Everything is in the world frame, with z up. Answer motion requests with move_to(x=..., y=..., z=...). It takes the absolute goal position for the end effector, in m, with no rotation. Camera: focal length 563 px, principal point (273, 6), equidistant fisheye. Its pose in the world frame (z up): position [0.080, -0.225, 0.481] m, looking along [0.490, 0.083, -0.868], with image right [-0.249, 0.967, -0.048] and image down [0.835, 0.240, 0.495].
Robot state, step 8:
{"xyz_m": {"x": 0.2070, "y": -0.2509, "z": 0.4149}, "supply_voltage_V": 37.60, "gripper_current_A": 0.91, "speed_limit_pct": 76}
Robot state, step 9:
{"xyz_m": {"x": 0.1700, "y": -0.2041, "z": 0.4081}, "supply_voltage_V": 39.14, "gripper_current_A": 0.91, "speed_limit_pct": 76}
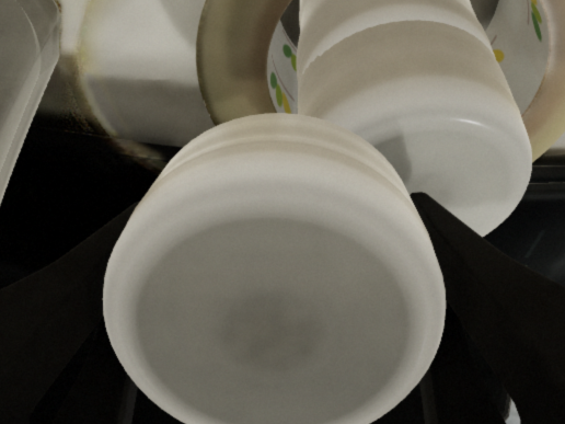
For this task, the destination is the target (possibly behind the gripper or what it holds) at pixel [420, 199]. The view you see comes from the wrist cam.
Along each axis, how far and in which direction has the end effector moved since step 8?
{"x": -0.0370, "y": 0.0468, "z": -0.0068}
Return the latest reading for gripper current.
0.91 A
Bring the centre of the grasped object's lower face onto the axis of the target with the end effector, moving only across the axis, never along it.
move_to(x=0.1631, y=-0.1752, z=0.4081)
